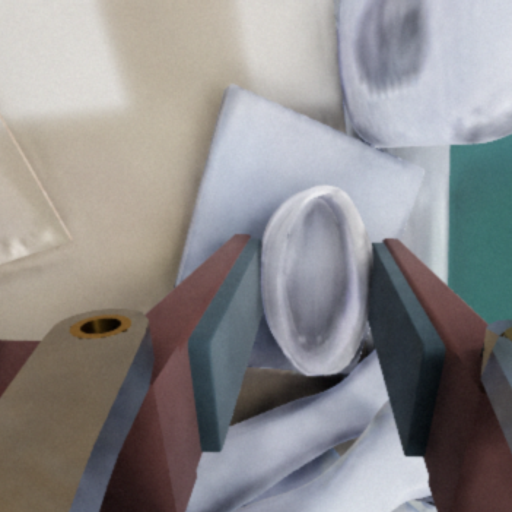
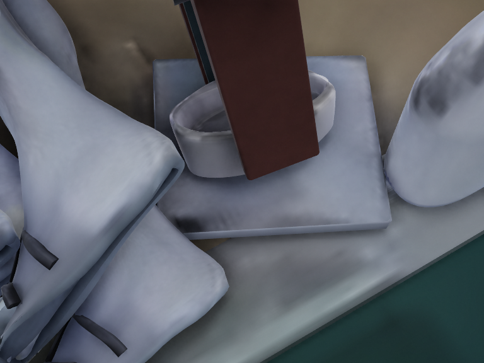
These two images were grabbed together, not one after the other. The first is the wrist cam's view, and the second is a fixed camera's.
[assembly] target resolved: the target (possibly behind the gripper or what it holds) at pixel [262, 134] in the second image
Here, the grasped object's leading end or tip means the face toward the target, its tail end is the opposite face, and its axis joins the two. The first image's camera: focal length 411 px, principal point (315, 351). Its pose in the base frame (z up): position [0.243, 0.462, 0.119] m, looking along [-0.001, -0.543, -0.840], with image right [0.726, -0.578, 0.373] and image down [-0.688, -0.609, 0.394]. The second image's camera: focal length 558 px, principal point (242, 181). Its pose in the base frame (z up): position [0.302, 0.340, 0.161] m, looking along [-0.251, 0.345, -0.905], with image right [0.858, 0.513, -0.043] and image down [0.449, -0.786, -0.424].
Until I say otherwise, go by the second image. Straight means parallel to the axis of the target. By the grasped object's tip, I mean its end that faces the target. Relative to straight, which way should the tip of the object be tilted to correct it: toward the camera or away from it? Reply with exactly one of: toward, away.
away
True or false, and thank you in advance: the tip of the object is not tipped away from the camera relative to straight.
True
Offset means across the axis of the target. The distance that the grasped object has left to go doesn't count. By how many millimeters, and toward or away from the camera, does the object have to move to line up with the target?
2.7 mm away from the camera.
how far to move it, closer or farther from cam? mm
farther, 2.7 mm
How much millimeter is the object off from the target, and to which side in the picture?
1.7 mm to the left
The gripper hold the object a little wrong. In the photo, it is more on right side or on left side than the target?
Left side
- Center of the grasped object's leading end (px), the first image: (309, 273)
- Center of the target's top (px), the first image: (297, 262)
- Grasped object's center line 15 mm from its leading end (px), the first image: (318, 289)
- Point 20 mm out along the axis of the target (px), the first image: (324, 279)
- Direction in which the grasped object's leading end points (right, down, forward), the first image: [-0.18, -0.43, 0.88]
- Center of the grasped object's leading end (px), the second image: (257, 135)
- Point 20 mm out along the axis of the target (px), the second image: (262, 99)
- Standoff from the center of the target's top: 4.2 mm
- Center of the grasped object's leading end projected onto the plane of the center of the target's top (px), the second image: (257, 142)
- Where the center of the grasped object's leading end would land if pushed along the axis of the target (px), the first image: (304, 270)
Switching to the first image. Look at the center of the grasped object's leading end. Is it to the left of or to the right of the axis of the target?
Right
